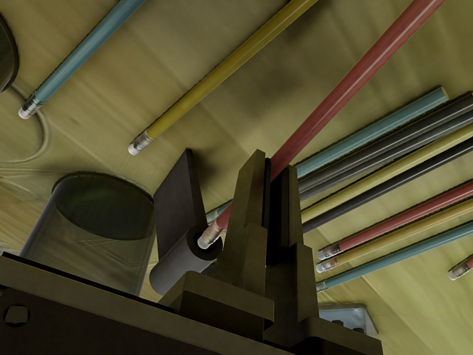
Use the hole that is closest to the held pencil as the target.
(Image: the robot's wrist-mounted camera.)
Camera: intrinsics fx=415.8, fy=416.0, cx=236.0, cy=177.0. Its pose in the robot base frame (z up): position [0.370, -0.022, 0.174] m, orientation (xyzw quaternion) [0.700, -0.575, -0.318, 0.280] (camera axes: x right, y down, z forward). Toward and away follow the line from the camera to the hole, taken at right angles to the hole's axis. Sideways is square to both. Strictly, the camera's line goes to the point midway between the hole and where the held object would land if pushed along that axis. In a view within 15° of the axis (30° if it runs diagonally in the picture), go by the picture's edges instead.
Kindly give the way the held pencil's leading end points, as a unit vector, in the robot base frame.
[-0.93, 0.36, 0.07]

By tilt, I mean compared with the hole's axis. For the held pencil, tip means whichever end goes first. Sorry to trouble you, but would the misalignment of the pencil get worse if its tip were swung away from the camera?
No

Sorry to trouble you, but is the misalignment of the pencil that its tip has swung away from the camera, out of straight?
No

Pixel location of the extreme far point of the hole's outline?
[212, 234]

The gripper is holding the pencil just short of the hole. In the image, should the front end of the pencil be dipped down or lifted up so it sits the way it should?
up

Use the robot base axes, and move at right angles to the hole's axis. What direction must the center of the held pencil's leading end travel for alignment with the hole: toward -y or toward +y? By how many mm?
2 mm -y

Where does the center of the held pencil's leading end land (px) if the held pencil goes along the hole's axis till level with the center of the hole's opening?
[200, 246]

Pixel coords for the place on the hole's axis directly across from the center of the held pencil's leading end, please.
[207, 239]

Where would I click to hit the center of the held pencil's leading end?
[202, 243]

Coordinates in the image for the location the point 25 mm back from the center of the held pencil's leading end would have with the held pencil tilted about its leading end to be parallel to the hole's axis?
[224, 223]

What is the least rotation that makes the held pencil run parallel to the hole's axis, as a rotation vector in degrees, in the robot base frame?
[-1, -4, 0]

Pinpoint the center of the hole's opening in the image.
[205, 241]

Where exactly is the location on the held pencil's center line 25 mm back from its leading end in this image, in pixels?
[224, 220]

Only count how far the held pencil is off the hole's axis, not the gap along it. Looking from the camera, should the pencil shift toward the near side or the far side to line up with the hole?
Far side

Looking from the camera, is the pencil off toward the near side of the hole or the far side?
Near side

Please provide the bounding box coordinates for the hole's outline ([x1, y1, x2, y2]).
[193, 230, 216, 253]

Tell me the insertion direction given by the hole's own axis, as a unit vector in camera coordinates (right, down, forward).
[-0.48, 0.52, 0.71]

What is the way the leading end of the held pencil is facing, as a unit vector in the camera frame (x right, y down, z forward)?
[-0.49, 0.57, 0.66]

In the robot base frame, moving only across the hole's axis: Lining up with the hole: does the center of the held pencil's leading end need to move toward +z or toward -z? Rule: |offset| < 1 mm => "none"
-z
